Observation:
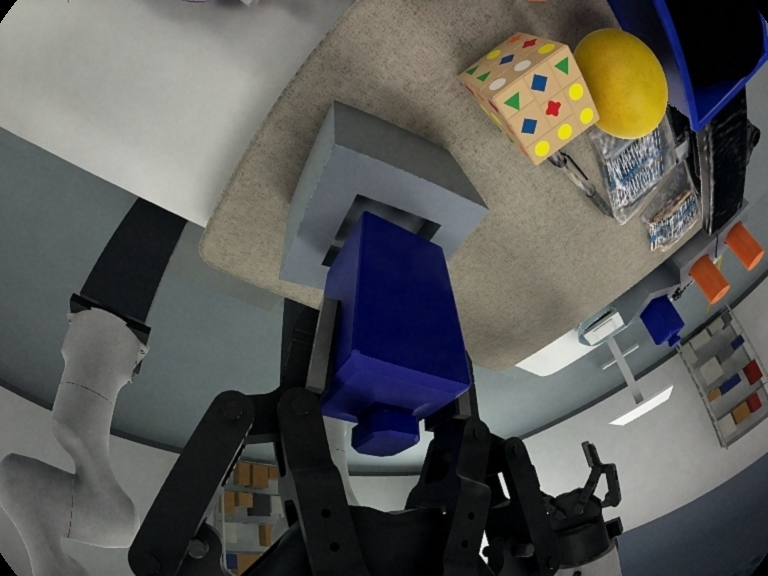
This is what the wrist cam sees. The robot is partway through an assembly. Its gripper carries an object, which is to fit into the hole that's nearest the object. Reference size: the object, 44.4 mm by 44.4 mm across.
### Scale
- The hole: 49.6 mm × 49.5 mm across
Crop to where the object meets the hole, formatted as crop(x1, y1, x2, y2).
crop(170, 110, 570, 510)
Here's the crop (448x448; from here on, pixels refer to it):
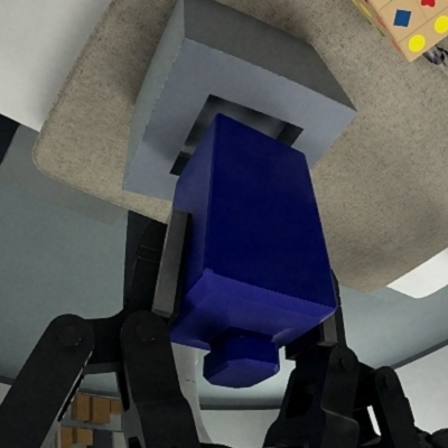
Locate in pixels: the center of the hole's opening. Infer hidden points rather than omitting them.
[235, 150]
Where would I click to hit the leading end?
[238, 168]
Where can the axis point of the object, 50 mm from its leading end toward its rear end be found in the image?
[239, 255]
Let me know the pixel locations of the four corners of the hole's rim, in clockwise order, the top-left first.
[209, 93], [304, 128], [254, 195], [168, 173]
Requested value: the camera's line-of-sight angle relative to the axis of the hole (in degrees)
41°
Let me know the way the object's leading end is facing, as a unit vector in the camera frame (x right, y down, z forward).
[-0.01, -0.69, 0.73]
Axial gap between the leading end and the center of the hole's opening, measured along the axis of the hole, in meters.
0.0118 m
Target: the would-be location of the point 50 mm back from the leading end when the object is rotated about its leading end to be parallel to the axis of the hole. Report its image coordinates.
[257, 261]
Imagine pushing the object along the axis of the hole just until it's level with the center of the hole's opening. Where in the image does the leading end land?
[235, 151]
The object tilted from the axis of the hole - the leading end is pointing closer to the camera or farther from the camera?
Farther
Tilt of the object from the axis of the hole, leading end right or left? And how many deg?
Right, 7°
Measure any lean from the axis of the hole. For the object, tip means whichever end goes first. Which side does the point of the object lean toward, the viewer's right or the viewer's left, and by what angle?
The viewer's right, 7°
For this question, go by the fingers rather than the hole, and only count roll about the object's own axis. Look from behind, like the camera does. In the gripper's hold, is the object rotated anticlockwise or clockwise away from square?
It's rotated clockwise by 6 degrees.
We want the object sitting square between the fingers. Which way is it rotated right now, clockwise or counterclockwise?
Right now it's rotated clockwise, by 6°.
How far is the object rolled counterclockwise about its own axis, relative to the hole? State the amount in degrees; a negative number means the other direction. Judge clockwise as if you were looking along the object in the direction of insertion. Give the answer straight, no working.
-2
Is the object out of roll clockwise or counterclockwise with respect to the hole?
Clockwise
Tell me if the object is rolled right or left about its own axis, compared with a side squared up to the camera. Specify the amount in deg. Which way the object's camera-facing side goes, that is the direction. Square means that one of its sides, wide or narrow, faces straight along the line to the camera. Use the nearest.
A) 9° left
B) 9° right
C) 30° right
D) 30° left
C
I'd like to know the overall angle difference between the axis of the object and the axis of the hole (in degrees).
9°
